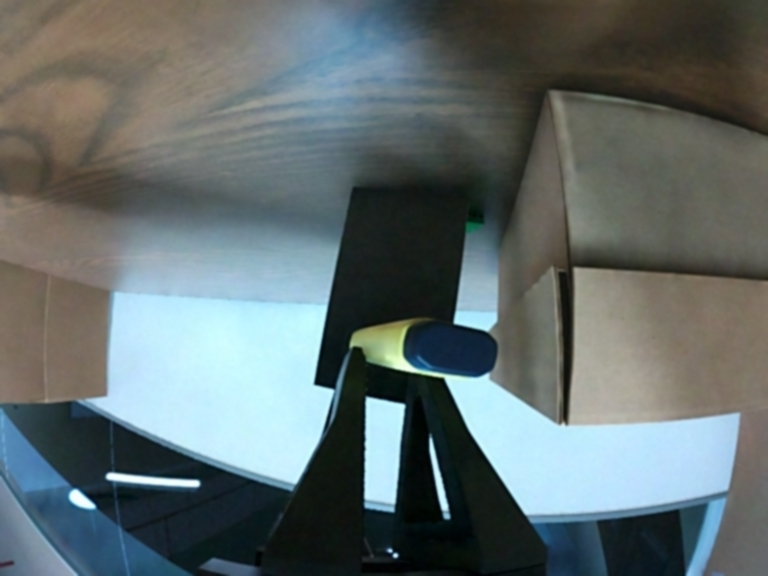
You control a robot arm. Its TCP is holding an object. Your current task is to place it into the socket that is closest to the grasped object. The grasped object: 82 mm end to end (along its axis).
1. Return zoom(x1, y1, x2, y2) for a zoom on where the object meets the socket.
zoom(220, 220, 500, 500)
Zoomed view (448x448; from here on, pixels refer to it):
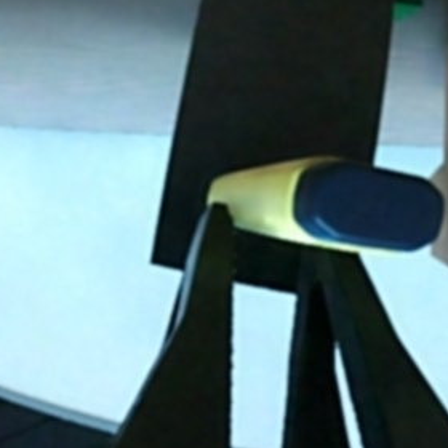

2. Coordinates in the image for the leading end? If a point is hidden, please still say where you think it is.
[252, 203]

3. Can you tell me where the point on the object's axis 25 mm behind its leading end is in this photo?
[274, 204]

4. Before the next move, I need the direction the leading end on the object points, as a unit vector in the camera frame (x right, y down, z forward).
[-0.23, 0.15, 0.96]

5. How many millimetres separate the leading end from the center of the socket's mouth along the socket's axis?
Hard to tell from nearly end-on: roughly 7 to 25 mm. A look from the side would help.

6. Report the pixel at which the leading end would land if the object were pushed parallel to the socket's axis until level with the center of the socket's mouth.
[260, 204]

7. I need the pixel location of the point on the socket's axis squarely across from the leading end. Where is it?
[239, 205]

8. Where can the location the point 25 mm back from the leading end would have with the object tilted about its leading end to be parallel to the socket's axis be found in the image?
[228, 199]

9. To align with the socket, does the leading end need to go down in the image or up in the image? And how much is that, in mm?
0.6 mm down

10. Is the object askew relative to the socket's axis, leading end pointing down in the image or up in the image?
Up

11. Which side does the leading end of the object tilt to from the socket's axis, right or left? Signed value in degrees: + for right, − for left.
-24

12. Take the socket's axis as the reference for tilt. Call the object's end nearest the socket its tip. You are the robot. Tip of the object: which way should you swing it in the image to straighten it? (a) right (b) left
a
